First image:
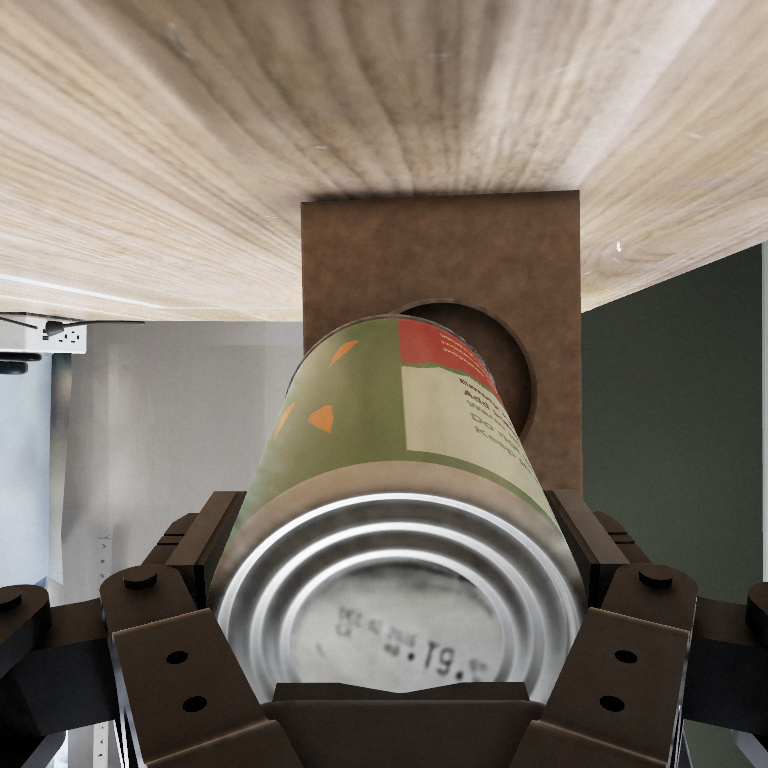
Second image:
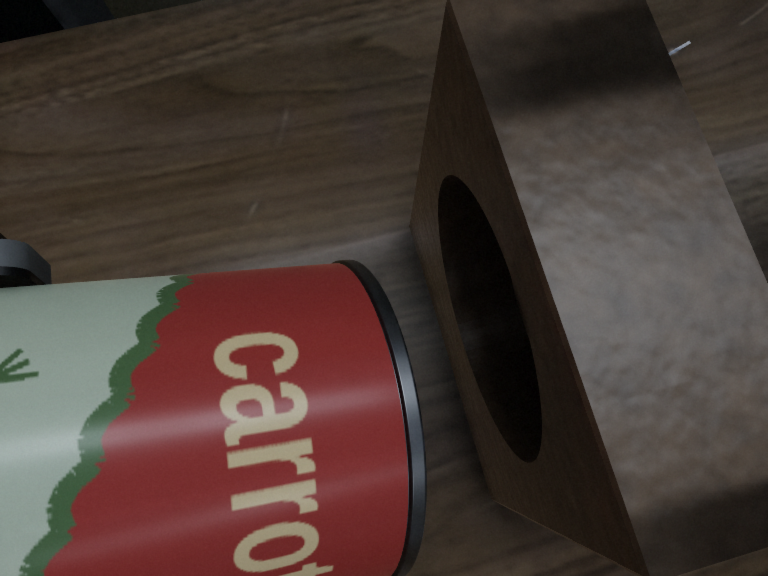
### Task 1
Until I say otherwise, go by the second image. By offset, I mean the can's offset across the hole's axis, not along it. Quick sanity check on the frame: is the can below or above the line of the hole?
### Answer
Below

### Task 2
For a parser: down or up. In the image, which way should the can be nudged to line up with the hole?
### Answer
up

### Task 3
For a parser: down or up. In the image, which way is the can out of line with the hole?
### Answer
down

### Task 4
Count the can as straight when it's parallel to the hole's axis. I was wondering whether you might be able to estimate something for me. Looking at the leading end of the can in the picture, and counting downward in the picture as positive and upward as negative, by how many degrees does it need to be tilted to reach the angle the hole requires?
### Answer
-7°

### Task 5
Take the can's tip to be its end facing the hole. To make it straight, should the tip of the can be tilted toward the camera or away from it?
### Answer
The tip should be tilted 17° toward the camera.

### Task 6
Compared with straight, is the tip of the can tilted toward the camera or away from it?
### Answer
The tip is tilted 17° away from the camera.

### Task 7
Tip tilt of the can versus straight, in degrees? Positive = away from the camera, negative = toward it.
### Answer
+17°

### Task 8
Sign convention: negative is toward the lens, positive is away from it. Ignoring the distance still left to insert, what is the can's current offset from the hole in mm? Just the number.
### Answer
-8

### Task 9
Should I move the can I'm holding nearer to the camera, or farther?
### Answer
I should move it farther.

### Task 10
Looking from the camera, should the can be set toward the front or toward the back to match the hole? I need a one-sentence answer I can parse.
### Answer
It should be set toward the back.
